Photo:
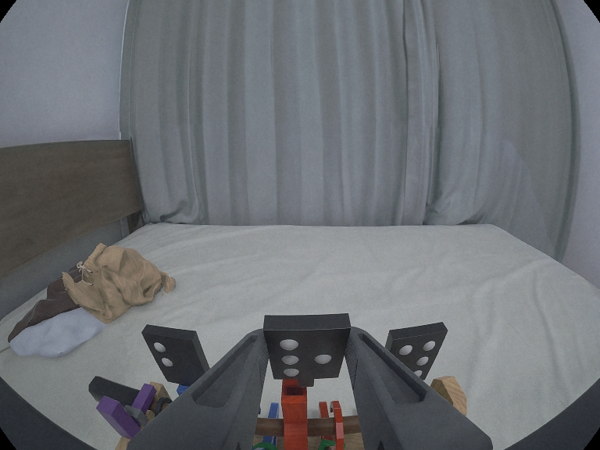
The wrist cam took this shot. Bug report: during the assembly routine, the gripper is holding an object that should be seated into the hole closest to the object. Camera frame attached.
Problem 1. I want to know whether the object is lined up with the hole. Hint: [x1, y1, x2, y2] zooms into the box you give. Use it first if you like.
[250, 330, 350, 430]
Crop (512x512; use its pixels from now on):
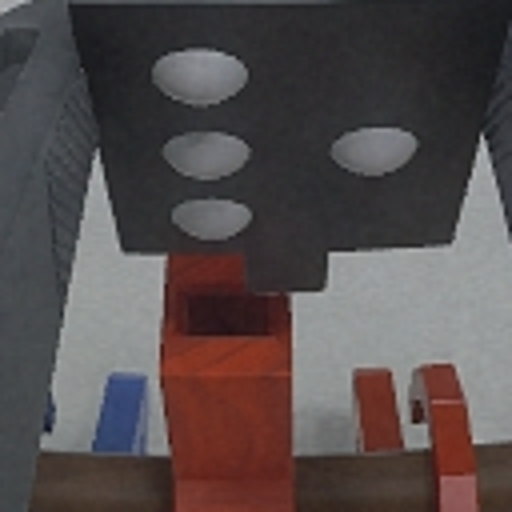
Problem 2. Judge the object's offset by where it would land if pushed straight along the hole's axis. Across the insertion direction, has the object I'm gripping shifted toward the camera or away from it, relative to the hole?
It has shifted toward the camera.
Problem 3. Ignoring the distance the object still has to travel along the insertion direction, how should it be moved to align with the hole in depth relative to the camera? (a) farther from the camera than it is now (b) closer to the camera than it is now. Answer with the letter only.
a
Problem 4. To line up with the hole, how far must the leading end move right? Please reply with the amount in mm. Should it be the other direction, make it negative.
-6
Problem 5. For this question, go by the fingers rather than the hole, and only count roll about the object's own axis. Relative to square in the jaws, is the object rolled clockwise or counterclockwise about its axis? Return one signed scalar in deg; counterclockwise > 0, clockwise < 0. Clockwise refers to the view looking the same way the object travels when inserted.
1
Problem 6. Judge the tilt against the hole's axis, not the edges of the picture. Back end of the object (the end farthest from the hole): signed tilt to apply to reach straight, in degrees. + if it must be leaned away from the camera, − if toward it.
15°
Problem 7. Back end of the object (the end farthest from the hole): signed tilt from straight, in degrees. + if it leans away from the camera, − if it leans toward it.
-15°
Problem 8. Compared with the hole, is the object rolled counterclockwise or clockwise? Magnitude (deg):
1 degree counterclockwise
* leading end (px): x=284, y=281
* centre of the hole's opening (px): x=226, y=310
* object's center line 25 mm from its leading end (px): x=287, y=175
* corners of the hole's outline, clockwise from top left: x=181, y=286, x=272, y=285, x=273, y=334, x=179, y=335
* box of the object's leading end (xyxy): [249, 262, 320, 298]
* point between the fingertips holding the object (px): x=289, y=54
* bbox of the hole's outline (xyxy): [179, 285, 273, 335]
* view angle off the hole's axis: 36 degrees
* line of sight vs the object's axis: 22 degrees
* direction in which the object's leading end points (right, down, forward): [0.01, 0.86, 0.51]
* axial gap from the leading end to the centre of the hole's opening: 11 mm
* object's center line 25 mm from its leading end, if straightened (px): x=282, y=118
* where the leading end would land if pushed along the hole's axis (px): x=285, y=338
